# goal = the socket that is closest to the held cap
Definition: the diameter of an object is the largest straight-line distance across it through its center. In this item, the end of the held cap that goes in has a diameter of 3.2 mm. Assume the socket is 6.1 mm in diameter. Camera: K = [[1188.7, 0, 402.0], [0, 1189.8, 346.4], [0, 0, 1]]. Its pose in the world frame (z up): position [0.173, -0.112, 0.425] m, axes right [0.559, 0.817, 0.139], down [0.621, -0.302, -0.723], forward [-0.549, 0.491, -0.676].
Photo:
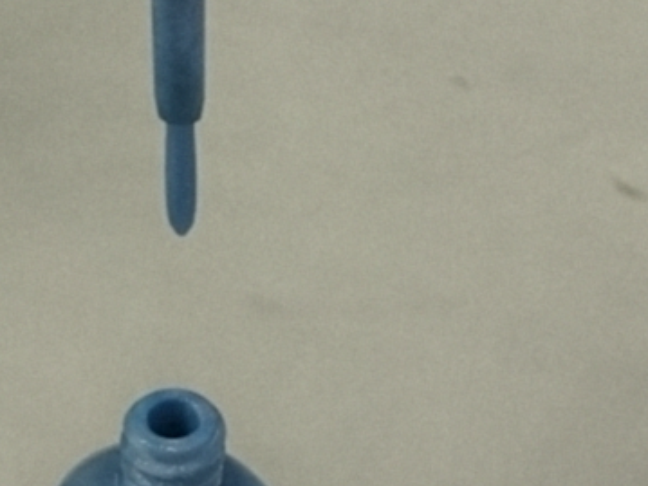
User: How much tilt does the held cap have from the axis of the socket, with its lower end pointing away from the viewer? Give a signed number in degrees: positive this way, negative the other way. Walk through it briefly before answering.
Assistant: If it were straight, the held cap would be seen about 52° from end-on
It's seen about 55° from end-on
Its rear end leans 55 - 52 = 3° away from the viewer, so its lower end points toward the viewer
Answer: -3
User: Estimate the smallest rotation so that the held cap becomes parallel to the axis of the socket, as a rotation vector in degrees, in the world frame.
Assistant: [0, 4, 0]
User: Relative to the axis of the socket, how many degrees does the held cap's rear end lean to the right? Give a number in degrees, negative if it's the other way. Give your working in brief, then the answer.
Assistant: Lower end at (181, 232)
20 mm back along its center line: (179, 51)
If it were straight, that would be at (184, 58)
The difference has a component of 5.7 px to the left
At about 11.19 px/mm, that's 5.7 / 11.19 = 0.5 mm
Its rear end leans asin(0.5 / 20) = 1° that way, so its lower end points to the right
Answer: -1
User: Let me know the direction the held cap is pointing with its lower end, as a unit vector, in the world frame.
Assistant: [0.06, 0.00, -1.00]
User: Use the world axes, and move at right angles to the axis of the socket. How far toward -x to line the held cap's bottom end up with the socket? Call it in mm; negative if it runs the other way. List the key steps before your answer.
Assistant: Move to the right ≈ -0.6 mm, along [0.46, 0.89, 0.00]
Move away from the viewer ≈ 1.8 mm, along [-0.89, 0.46, 0.00]
x: -0.6 × 0.46 + 1.8 × -0.89 = -1.9 mm
Answer: 1.9
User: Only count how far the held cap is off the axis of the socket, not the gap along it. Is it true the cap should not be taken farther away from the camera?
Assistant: No
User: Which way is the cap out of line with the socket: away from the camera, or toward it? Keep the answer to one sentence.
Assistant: It is out of line toward the camera.
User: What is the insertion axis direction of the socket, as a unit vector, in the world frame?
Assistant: [0.00, 0.00, -1.00]
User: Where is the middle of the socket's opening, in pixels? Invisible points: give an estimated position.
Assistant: (173, 418)
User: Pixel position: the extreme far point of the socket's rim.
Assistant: (173, 399)
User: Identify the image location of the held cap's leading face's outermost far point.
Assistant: (181, 224)
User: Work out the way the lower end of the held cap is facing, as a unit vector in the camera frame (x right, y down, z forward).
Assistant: [-0.11, 0.76, 0.64]
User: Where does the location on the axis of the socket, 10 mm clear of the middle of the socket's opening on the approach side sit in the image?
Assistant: (174, 358)
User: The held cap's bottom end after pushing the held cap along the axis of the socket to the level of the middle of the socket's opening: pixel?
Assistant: (178, 429)
